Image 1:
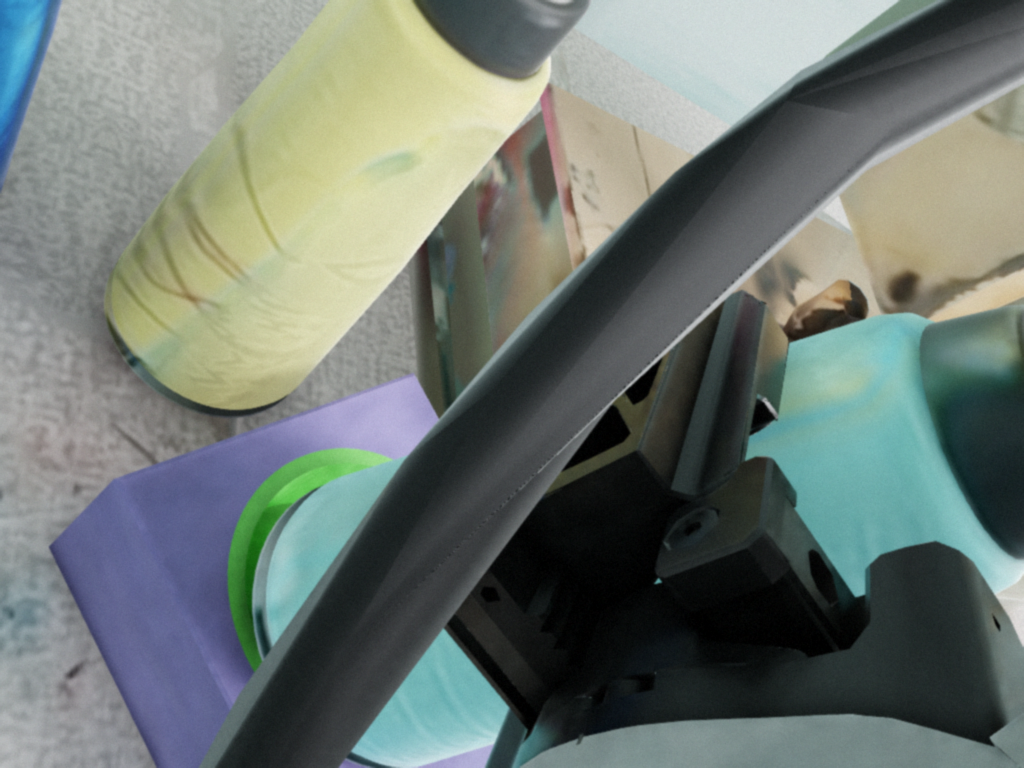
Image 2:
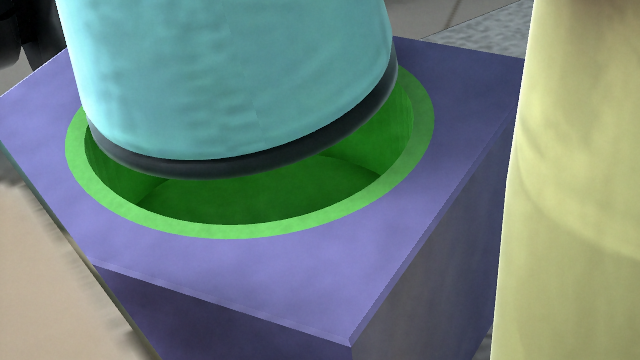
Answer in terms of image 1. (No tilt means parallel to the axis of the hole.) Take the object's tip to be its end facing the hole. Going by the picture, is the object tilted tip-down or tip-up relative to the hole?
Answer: tip-up
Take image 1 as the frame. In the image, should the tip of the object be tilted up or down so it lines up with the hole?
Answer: down
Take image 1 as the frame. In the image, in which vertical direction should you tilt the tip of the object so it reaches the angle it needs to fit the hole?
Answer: Down
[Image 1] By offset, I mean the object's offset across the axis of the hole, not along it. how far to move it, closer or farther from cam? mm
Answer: farther, 5.7 mm
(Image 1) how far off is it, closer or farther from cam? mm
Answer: closer, 5.7 mm
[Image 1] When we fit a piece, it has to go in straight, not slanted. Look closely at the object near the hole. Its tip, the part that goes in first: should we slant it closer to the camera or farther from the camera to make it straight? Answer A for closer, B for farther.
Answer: B
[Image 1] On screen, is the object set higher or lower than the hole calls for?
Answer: lower
